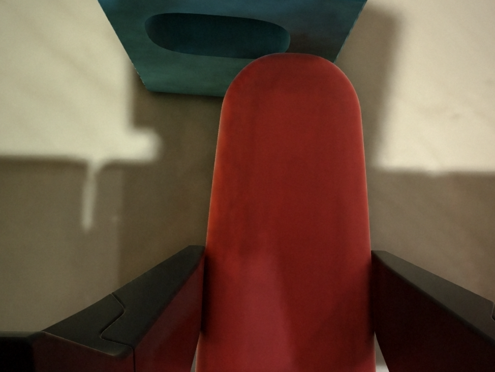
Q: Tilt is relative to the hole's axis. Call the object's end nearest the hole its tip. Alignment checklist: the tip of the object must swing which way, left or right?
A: right
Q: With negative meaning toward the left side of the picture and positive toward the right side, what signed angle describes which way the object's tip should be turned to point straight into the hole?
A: +2°
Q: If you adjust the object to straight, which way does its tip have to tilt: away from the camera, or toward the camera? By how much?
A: Away from the camera, 3 degrees
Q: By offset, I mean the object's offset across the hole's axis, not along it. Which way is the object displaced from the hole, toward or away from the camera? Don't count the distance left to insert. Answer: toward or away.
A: away
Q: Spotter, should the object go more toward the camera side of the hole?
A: Yes
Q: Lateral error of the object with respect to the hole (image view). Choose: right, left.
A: Right
